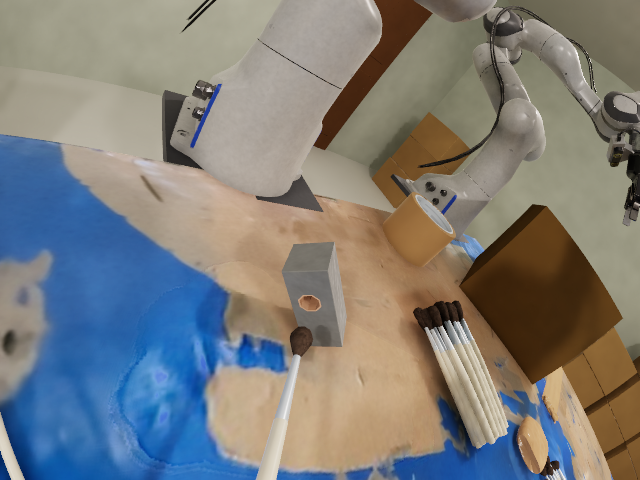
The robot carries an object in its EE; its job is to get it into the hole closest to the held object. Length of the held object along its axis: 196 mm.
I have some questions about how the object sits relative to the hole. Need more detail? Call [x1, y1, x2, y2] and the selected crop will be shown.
[230, 260, 400, 430]
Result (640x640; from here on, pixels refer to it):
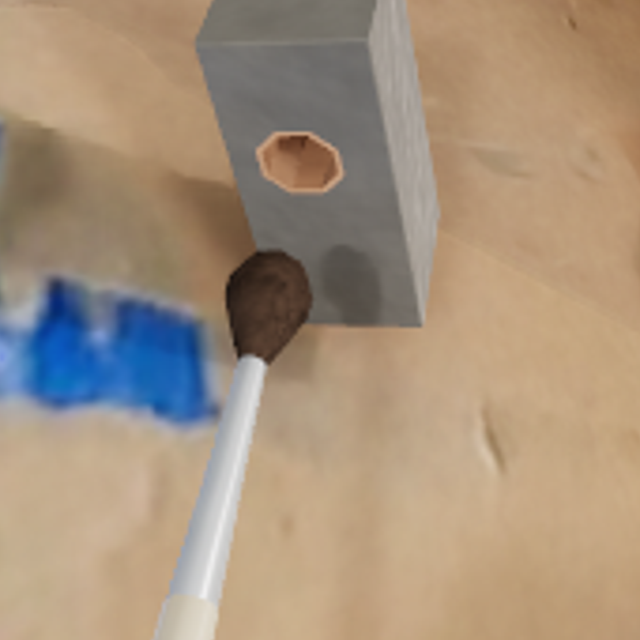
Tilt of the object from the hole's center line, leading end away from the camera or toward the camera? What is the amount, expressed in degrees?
Away, 5.1°
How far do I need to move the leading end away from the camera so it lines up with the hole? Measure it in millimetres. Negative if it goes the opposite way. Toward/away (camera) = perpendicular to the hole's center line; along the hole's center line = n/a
8.2
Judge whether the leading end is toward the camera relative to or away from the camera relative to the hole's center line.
Toward
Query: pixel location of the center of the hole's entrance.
[300, 163]
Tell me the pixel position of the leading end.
[276, 264]
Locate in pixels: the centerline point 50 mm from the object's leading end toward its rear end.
[205, 550]
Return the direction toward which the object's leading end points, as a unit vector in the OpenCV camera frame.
[0.13, -0.45, 0.88]
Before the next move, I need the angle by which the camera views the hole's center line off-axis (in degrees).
45.3°
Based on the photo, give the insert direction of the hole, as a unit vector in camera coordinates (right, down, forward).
[0.16, -0.52, 0.84]
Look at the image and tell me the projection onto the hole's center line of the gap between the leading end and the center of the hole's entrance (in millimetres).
29.9 mm
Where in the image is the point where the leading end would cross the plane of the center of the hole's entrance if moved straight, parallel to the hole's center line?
[313, 131]
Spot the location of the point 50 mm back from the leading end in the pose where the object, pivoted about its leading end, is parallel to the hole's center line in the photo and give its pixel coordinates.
[192, 563]
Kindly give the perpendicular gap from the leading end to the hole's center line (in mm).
8.3 mm
